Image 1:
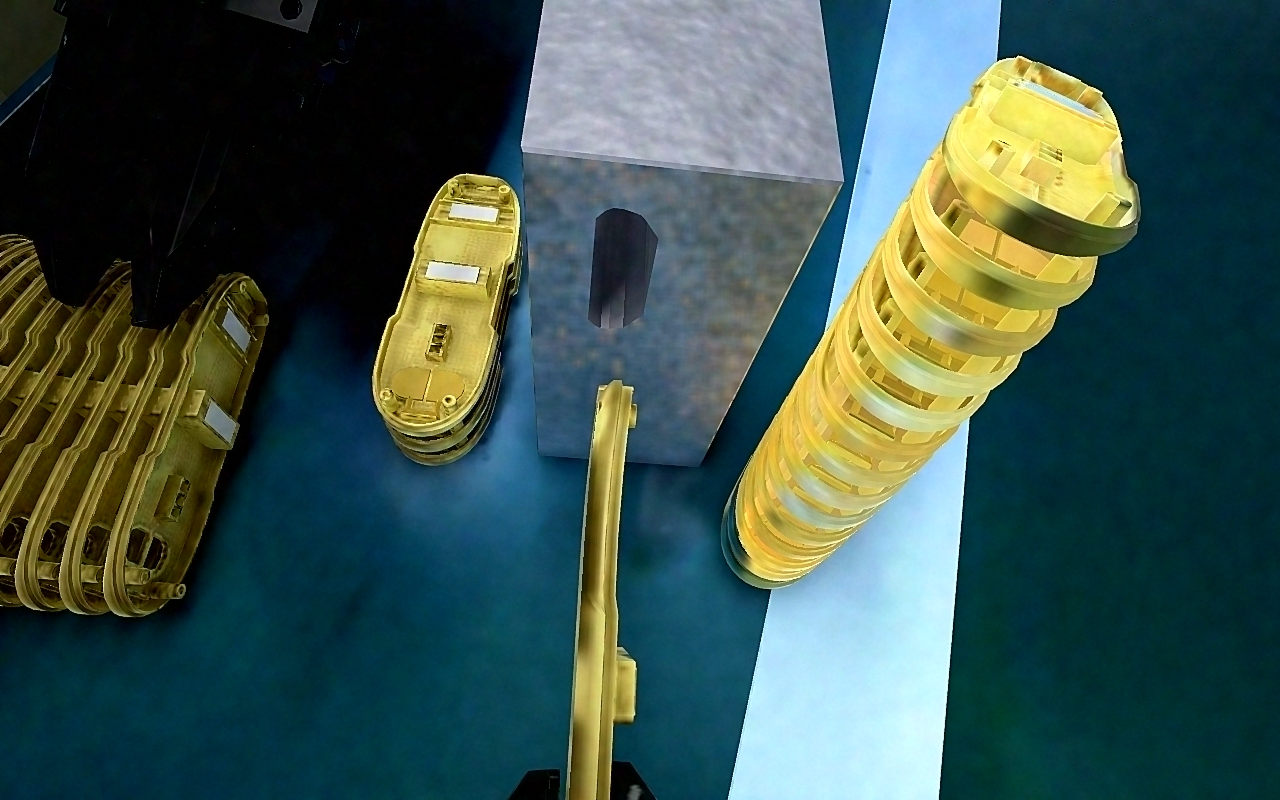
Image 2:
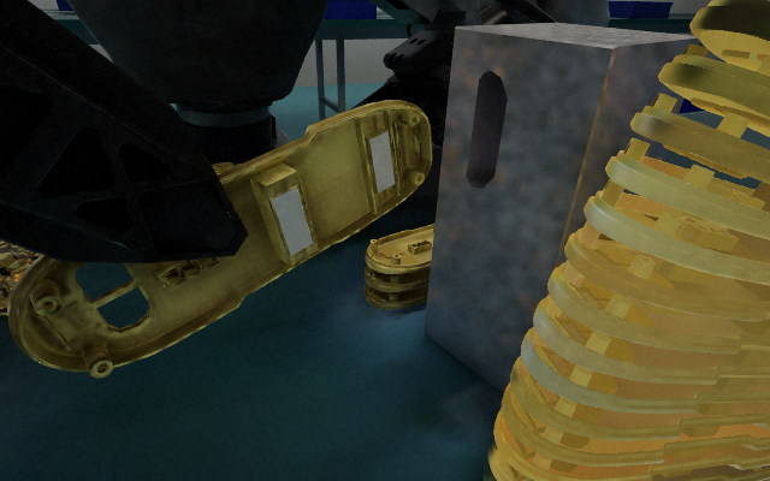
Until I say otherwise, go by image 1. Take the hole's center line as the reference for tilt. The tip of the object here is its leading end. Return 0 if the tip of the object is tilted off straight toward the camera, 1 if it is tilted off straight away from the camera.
0

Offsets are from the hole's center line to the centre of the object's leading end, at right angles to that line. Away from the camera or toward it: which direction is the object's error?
Toward the camera.

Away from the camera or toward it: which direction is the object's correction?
Away from the camera.
